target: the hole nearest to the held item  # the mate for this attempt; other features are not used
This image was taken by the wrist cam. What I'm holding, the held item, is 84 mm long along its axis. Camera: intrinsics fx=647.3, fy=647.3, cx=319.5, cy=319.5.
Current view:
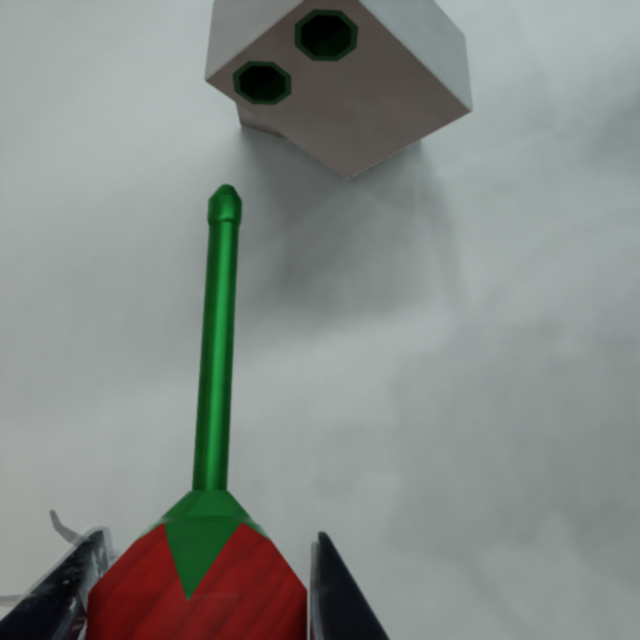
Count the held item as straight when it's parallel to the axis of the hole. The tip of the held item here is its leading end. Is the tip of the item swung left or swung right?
It's swung left.
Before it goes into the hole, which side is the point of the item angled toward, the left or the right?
It's angled toward the left.
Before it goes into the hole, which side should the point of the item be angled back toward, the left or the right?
It should be angled back toward the right.
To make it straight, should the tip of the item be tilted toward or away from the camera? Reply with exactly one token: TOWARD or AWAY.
AWAY
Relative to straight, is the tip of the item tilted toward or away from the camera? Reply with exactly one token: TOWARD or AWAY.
TOWARD
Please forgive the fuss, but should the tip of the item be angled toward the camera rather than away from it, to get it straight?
No
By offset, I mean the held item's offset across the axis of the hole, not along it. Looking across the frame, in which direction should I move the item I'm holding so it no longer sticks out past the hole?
To the right.
